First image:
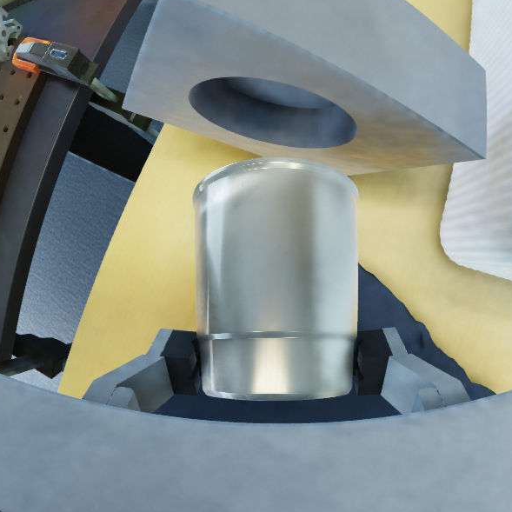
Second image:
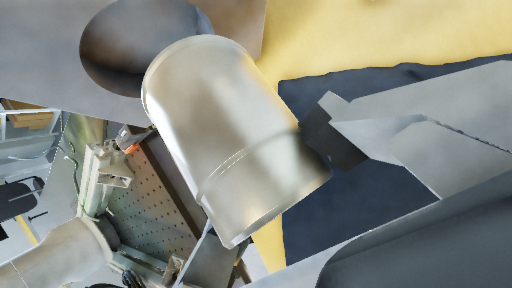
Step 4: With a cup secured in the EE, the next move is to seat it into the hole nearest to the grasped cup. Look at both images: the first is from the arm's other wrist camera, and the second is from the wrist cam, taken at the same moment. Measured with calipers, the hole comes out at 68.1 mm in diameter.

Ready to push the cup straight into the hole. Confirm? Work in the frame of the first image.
Not yet. Swing the cup's back end 11° to the left and 22° further from the camera, pivoting on its leading end. Shift the cup 8.8 mm to the left and 4.4 mm nearer to the camera. Then guide it straight in.
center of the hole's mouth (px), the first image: [271, 119]
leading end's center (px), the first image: [275, 204]
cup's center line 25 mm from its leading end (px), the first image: [276, 265]
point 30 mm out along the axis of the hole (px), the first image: [254, 192]
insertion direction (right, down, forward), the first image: [0.21, -0.96, 0.20]
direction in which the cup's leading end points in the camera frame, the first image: [0.00, -0.84, 0.55]
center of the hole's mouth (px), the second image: [163, 60]
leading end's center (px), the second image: [209, 97]
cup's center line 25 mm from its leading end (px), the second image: [228, 127]
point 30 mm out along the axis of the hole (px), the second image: [192, 103]
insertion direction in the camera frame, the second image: [-0.56, -0.83, 0.00]
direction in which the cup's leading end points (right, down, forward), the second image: [-0.53, -0.74, 0.42]
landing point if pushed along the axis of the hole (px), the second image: [178, 51]
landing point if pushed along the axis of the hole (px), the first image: [292, 127]

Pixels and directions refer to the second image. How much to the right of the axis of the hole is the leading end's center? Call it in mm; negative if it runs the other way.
9.8

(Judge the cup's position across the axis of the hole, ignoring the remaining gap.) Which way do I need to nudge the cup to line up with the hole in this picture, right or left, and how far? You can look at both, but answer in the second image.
Left, 9.8 mm

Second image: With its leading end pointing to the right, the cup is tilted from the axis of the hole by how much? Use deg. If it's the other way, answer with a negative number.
2

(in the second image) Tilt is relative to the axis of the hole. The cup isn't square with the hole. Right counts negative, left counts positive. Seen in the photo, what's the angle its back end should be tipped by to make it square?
-2°
